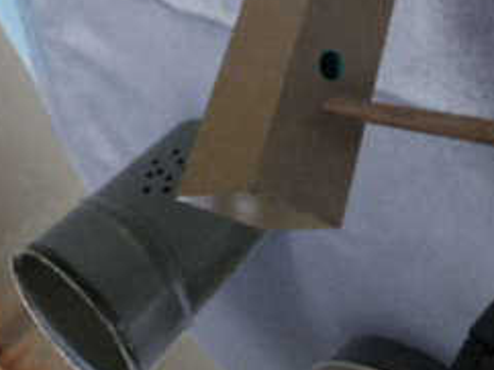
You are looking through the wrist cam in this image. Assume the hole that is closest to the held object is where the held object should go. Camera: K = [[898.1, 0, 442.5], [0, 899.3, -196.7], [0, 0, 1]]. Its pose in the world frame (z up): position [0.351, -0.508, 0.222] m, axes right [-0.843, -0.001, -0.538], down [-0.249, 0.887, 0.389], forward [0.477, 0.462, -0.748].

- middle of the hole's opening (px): [331, 65]
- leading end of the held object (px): [329, 105]
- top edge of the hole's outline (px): [329, 50]
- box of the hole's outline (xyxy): [319, 50, 342, 80]
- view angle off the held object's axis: 44°
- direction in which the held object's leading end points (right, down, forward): [-0.77, 0.10, 0.63]
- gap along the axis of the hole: 3.9 mm
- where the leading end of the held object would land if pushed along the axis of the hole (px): [319, 107]
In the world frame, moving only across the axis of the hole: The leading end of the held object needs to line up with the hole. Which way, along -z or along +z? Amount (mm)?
8.8 mm -z
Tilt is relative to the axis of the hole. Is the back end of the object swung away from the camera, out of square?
Yes
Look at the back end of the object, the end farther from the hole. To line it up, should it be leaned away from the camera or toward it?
Toward it
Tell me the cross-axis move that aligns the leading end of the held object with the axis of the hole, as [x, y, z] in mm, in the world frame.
[3.2, -4.3, -8.8]
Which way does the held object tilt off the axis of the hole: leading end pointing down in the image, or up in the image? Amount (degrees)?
13° up
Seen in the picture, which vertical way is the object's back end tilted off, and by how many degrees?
Down, 13°
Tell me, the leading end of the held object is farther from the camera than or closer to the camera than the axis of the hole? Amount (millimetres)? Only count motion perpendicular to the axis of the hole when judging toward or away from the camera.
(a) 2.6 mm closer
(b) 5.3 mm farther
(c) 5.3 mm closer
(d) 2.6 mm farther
c
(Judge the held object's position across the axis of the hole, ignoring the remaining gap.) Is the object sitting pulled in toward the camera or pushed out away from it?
Pulled in toward the camera, 5.3 mm.
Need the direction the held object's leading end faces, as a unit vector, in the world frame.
[0.92, 0.38, -0.02]
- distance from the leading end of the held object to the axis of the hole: 10.3 mm
